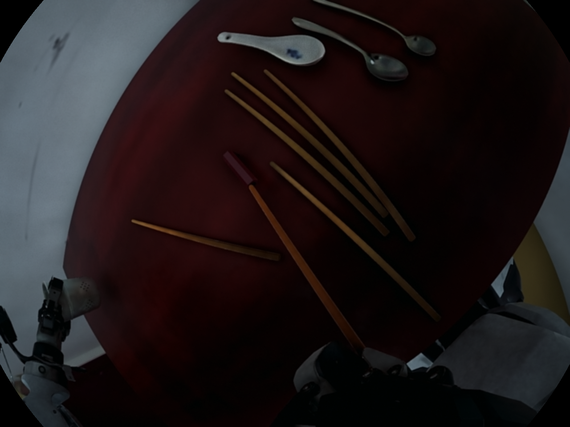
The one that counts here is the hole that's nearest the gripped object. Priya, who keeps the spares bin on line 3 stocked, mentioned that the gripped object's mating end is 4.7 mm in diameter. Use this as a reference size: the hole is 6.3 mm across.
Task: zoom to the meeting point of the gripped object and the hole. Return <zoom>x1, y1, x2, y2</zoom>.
<zoom>200, 140, 300, 240</zoom>
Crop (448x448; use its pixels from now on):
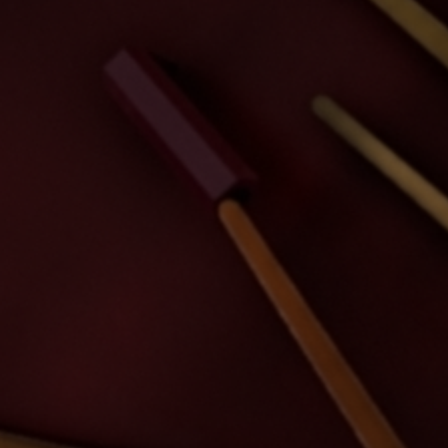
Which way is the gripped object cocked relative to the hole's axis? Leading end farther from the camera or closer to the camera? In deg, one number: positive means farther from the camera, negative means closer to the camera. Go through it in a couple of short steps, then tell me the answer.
If it were straight, the gripped object would be seen about 57° from end-on
It's seen about 52° from end-on
Its back end leans 57 - 52 = 5° closer to the camera, so its leading end points farther from the camera
Answer: 5
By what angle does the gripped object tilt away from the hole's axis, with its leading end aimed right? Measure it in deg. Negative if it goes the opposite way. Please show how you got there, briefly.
Leading end at (226, 205)
50 mm back along its center line: (350, 395)
If it were straight, that would be at (379, 386)
The difference has a component of 27.8 px left
At about 5.65 px/mm, that's 27.8 / 5.65 = 4.9 mm
Its back end leans asin(4.9 / 50) = 6° that way, so its leading end points right
Answer: 6
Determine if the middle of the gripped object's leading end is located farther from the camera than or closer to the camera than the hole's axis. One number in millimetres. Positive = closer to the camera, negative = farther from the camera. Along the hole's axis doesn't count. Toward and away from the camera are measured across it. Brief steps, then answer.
Leading end at (226, 205), hole at (236, 199)
Gap along the axis ≈ 2.1 mm
Pushed straight in, it lands at (220, 198)
Its miss has a component of 11.7 px closer to the camera
Scale that way ≈ 2.66 px/mm
Offset = 11.7 / 2.66 = 4.4 mm
Answer: 4.4
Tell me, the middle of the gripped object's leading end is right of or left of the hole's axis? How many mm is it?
2.4 mm left
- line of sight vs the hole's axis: 57°
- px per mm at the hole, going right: 4.9
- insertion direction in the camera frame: [-0.61, -0.70, 0.37]
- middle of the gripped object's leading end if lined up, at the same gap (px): (242, 206)
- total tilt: 8°
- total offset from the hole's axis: 5.0 mm
